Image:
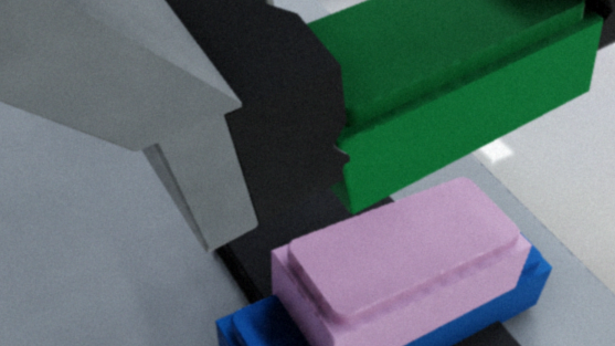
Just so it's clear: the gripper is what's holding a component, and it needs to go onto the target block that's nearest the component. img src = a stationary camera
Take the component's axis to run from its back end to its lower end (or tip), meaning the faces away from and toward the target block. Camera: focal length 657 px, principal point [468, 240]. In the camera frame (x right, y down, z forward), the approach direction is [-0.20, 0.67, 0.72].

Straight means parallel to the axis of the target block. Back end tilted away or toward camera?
toward

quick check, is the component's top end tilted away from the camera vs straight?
no

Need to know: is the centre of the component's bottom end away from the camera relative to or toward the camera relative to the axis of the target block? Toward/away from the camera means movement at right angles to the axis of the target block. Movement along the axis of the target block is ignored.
Away

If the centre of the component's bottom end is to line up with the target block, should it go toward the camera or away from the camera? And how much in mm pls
2.4 mm toward

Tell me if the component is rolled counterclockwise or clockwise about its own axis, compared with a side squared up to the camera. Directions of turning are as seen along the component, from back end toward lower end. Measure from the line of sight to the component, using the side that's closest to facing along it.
Counterclockwise

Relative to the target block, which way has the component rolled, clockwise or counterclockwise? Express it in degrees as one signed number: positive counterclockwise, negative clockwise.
-1

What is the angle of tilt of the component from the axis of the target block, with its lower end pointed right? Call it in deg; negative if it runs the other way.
10

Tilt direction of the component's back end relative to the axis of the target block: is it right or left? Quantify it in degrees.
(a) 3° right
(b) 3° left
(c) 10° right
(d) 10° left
d

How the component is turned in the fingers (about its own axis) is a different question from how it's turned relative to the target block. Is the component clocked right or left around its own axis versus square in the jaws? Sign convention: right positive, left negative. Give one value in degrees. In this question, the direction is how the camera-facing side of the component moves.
-1
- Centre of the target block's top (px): [410, 237]
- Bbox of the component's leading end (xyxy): [278, 23, 590, 215]
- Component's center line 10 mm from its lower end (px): [436, 31]
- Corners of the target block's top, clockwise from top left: [281, 241], [466, 172], [527, 234], [339, 321]
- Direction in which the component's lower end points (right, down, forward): [-0.01, 0.60, 0.80]
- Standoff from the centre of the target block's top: 19.6 mm
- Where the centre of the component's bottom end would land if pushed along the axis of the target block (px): [414, 225]
